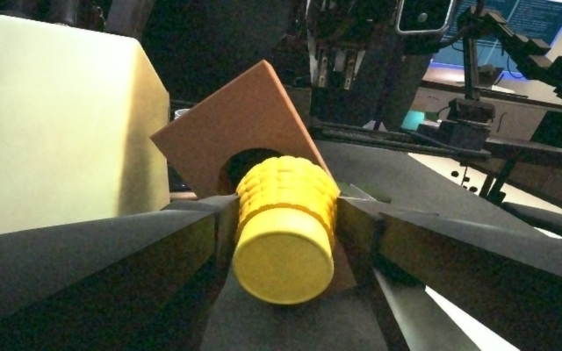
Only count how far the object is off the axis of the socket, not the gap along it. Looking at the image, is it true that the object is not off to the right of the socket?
No
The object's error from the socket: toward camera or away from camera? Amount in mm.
Toward camera, 5 mm.
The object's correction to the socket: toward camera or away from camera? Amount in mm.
Away from camera, 5 mm.
